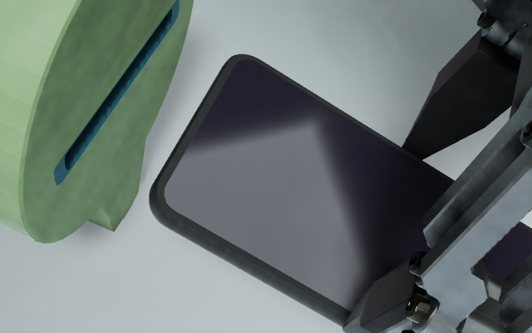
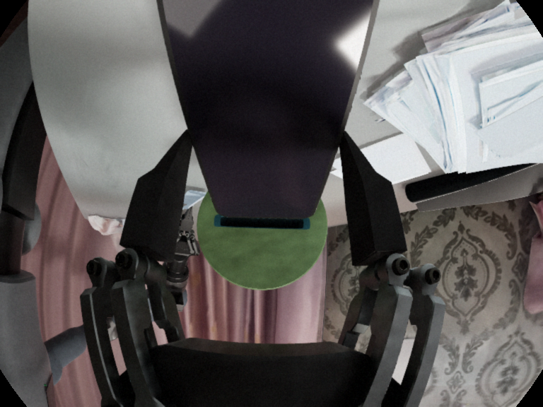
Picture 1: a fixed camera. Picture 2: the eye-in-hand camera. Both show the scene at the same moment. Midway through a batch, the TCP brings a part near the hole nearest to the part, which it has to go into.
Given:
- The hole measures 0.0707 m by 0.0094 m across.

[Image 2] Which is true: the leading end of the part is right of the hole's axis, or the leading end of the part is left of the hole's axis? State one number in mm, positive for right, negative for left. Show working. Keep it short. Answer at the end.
Leading end at (265, 214), hole at (261, 222)
Gap along the axis ≈ 25.2 mm
Pushed straight in, it lands at (265, 222)
Its miss has a component of 3.5 px right
Scale that way ≈ 1.19 px/mm
Offset = 3.5 / 1.19 = 2.9 mm
Answer: +2.9
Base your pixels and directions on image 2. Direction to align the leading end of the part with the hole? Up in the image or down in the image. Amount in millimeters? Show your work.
Leading end at (265, 214), hole at (261, 222)
Gap along the axis ≈ 25.2 mm
Pushed straight in, it lands at (265, 222)
Its miss has a component of 0.0 px down in the image
Scale that way ≈ 1.16 px/mm
Offset = 0.0 / 1.16 = 0.0 mm
Answer: 0.0 mm
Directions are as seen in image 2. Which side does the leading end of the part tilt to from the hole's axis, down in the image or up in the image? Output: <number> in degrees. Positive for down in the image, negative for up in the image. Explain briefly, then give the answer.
Leading end at (265, 214)
50 mm back along its center line: (265, 168)
If it were straight, that would be at (265, 188)
The difference has a component of 21.0 px up in the image
At about 1.73 px/mm, that's 21.0 / 1.73 = 12.1 mm
Its rear end leans asin(12.1 / 50) = 14° that way, so its leading end points down in the image
Answer: +14
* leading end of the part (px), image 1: (189, 121)
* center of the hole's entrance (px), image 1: (123, 84)
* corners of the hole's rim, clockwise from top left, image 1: (172, 6), (171, 25), (66, 173), (63, 157)
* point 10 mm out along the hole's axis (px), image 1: (151, 96)
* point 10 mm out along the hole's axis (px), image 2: (261, 219)
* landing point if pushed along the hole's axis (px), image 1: (119, 90)
